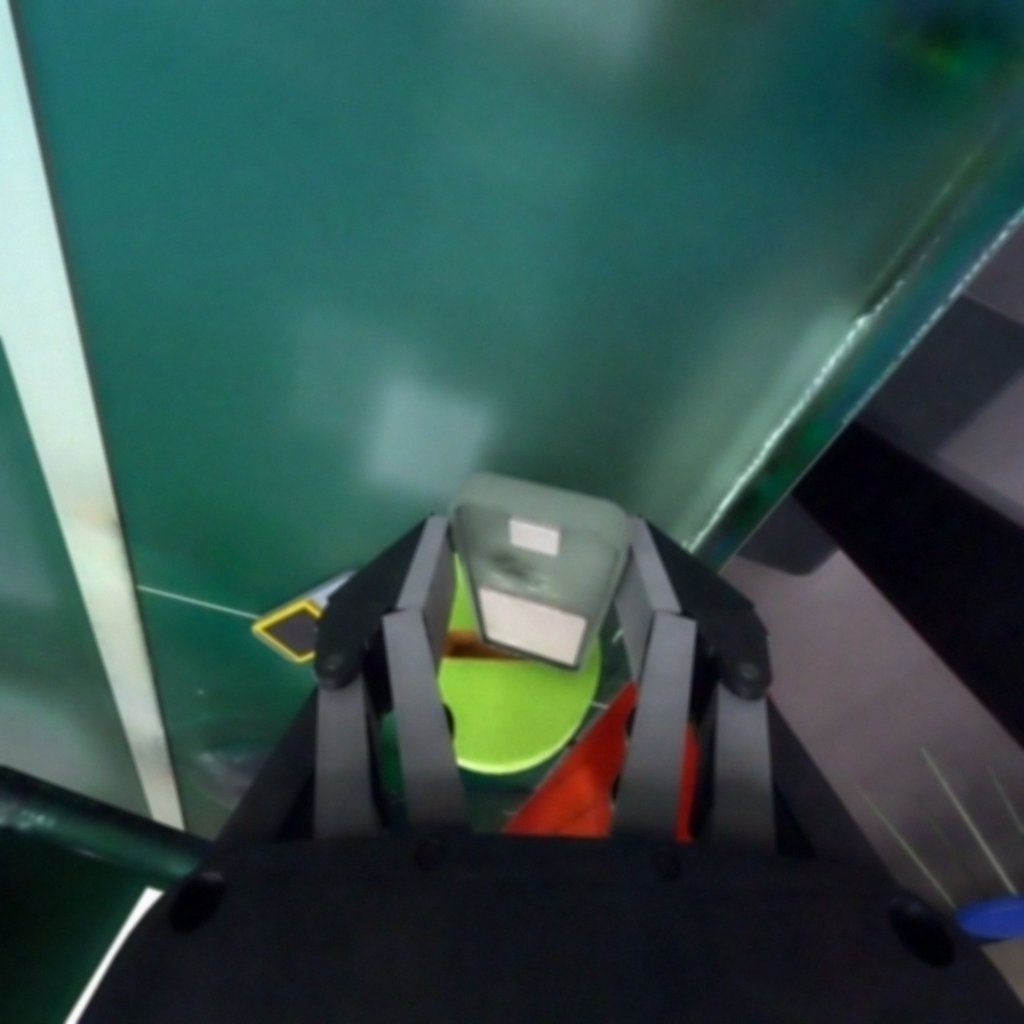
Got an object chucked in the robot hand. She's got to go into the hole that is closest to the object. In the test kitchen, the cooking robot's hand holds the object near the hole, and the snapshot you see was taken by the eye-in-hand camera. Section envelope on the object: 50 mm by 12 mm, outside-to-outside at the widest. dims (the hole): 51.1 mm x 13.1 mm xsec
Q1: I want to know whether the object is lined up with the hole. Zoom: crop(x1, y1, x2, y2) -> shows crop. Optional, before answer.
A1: crop(350, 470, 650, 770)
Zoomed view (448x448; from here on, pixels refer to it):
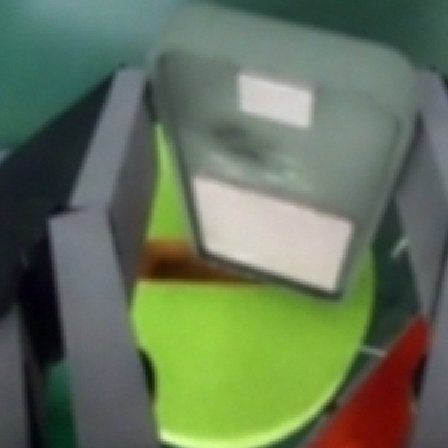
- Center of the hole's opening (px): (218, 262)
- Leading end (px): (273, 266)
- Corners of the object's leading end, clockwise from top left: (217, 231), (341, 270), (332, 305), (205, 263)
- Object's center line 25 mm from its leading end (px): (274, 236)
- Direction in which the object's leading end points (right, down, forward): [0.02, 0.60, 0.80]
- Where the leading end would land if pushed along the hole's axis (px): (272, 271)
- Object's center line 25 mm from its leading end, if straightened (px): (274, 237)
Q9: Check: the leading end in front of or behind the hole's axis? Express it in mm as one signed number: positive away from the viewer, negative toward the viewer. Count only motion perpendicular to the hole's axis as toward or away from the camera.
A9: -4
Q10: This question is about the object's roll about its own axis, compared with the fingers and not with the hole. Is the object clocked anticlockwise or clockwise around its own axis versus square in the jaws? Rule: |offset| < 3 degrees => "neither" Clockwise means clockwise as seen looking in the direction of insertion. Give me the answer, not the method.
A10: Clockwise
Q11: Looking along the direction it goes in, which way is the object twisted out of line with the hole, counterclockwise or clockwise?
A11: It's twisted 16° clockwise out of line.
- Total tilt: 0 degrees
